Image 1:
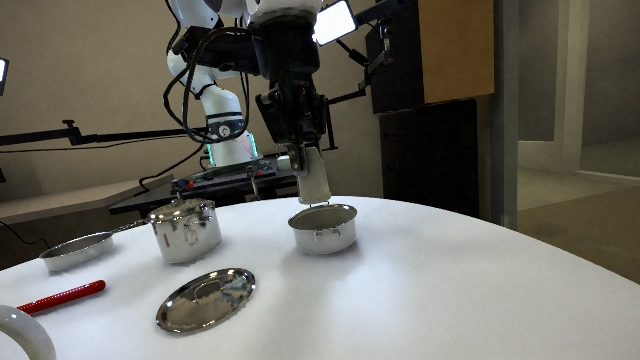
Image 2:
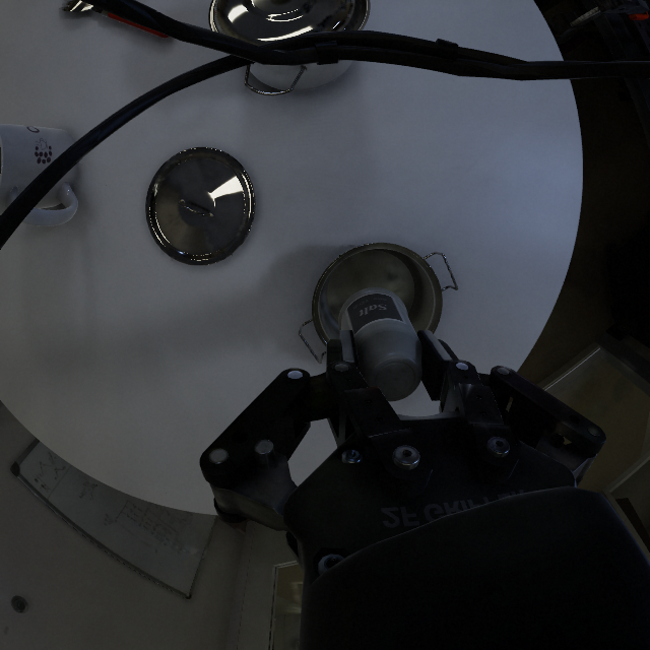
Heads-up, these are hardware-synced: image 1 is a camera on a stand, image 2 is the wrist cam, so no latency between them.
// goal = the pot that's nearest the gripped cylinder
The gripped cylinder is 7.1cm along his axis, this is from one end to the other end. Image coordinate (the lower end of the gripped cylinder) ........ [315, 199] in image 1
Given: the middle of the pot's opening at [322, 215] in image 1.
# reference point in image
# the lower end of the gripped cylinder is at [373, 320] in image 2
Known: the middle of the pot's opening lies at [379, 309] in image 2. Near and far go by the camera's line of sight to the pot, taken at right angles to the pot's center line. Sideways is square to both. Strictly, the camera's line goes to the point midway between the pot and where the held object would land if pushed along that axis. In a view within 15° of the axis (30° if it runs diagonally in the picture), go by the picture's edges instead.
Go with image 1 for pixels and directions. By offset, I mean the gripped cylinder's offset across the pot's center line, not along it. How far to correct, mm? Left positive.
-6.6 mm
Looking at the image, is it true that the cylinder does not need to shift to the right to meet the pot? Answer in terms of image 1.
No
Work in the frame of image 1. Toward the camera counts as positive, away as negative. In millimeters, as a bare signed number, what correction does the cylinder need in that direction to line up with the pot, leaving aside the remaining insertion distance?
-6.5
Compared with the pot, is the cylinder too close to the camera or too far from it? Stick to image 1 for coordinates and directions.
Too close
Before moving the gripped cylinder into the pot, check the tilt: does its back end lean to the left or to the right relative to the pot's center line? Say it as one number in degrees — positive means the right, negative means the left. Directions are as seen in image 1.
0.0
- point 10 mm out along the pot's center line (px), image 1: [321, 208]
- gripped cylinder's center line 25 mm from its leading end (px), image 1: [312, 181]
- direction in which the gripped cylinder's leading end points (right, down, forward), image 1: [0.16, 0.97, 0.21]
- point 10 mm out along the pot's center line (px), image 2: [381, 314]
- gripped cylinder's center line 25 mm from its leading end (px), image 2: [379, 336]
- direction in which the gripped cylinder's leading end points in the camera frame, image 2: [0.00, -0.39, 0.92]
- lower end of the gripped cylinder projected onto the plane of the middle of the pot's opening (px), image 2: [367, 306]
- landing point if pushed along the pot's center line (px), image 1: [318, 217]
